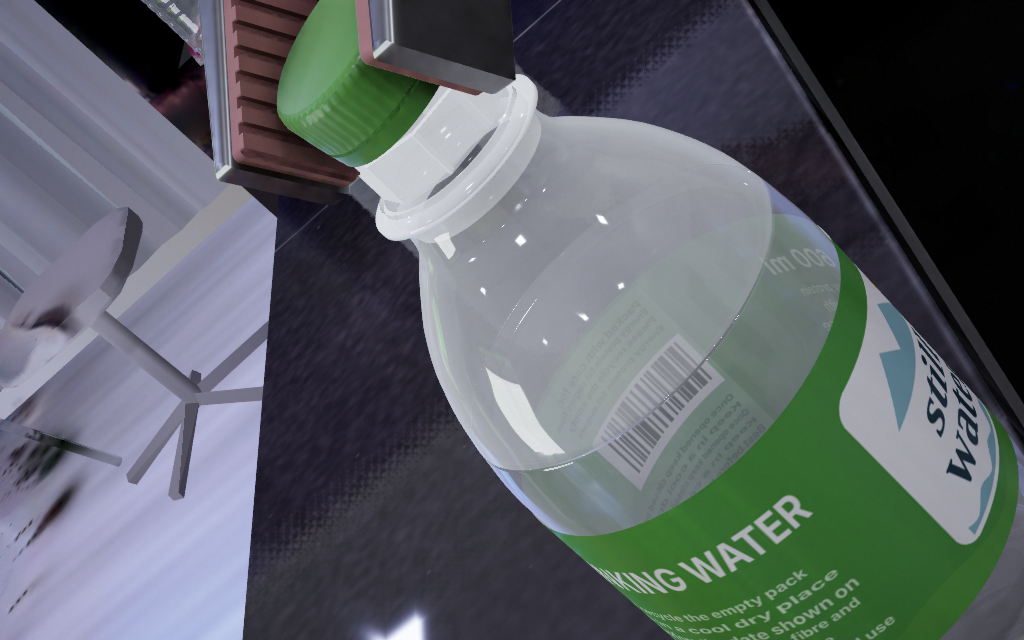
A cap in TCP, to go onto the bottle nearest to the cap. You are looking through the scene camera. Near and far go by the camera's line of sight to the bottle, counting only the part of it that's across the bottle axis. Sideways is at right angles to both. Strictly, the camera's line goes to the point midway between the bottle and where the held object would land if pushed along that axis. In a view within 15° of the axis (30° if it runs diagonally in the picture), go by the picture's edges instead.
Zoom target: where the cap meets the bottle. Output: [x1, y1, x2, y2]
[300, 0, 590, 290]
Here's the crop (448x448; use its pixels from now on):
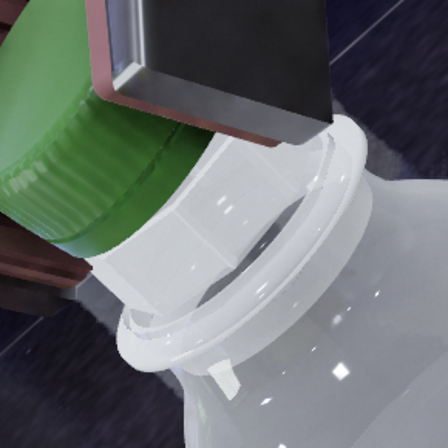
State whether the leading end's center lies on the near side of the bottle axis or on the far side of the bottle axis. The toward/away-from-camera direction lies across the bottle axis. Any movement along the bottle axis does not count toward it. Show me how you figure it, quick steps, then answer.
Leading end at (155, 117), bottle at (161, 165)
Gap along the axis ≈ 5.3 mm
Pushed straight on, it lands at (195, 157)
Its miss has a component of 18.5 px to the near side
Scale that way ≈ 3.25 px/mm
Offset = 18.5 / 3.25 = 5.7 mm
Answer: near side
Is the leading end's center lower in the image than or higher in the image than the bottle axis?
higher
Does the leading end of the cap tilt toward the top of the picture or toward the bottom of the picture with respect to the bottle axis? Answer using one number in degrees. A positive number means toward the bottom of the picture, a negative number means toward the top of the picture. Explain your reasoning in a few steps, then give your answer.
Leading end at (155, 117)
10 mm back along its center line: (65, 59)
If it were straight, that would be at (77, 40)
The difference has a component of 21.1 px toward the bottom of the picture
At about 11.31 px/mm, that's 21.1 / 11.31 = 1.9 mm
Its rear end leans asin(1.9 / 10) = 11° that way, so its leading end points toward the top of the picture
Answer: -11
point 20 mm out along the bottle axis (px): (8, 16)
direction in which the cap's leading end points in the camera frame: [0.76, 0.45, 0.47]
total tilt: 12 deg
